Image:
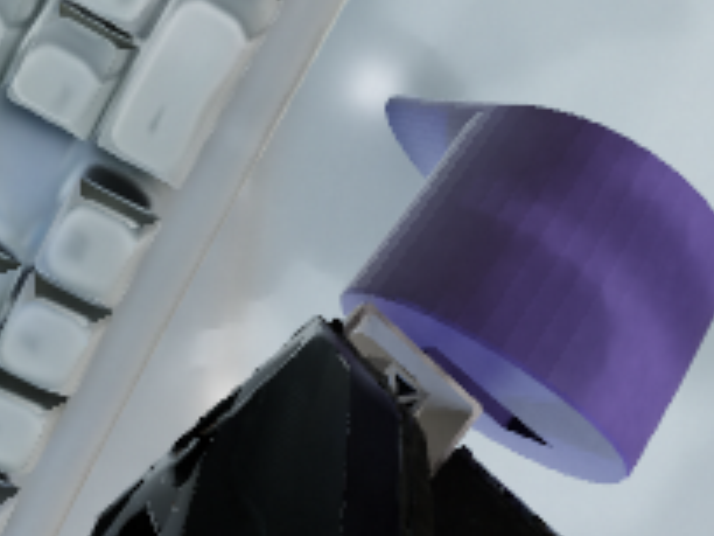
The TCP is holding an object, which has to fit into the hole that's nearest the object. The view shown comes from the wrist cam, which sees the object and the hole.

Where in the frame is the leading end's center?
(413, 353)
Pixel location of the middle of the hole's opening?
(478, 396)
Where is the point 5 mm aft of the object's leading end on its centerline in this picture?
(391, 382)
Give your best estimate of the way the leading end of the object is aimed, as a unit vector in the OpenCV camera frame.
[0.61, -0.69, 0.40]
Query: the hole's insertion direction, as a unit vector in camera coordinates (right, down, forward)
[0.58, -0.71, 0.40]
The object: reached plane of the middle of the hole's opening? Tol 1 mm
Yes
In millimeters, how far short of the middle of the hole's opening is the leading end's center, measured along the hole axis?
1 mm
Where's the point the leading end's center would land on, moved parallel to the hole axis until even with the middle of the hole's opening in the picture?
(415, 350)
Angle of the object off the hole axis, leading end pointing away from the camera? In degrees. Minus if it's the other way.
1
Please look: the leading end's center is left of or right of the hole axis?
Left
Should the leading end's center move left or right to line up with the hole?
Right
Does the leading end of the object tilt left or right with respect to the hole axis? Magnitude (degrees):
Right, 2°
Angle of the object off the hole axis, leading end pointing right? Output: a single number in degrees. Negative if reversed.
2
